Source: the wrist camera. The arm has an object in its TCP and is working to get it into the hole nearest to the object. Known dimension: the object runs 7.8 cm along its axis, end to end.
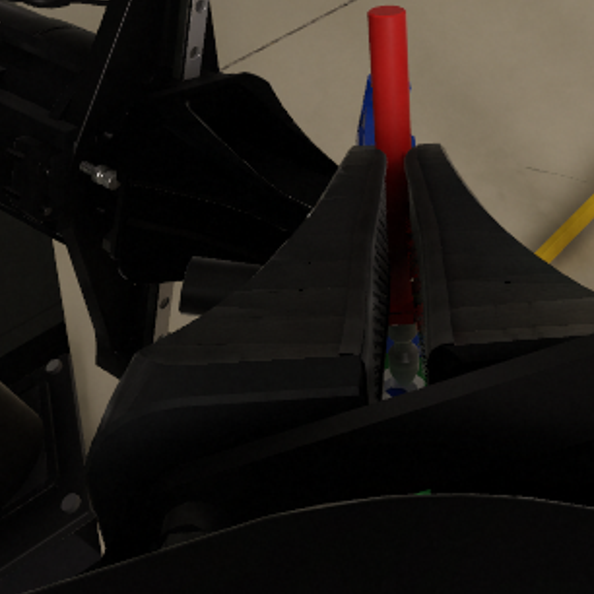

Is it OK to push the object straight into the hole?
Not yet. Swing the object's back end 13° right and 4° farther from the camera, pivoting on its leading end. Then push it straight in.
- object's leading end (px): (404, 381)
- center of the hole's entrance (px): (400, 388)
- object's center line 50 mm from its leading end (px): (394, 161)
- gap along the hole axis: 1.9 mm
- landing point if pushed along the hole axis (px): (402, 389)
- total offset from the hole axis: 0.4 mm
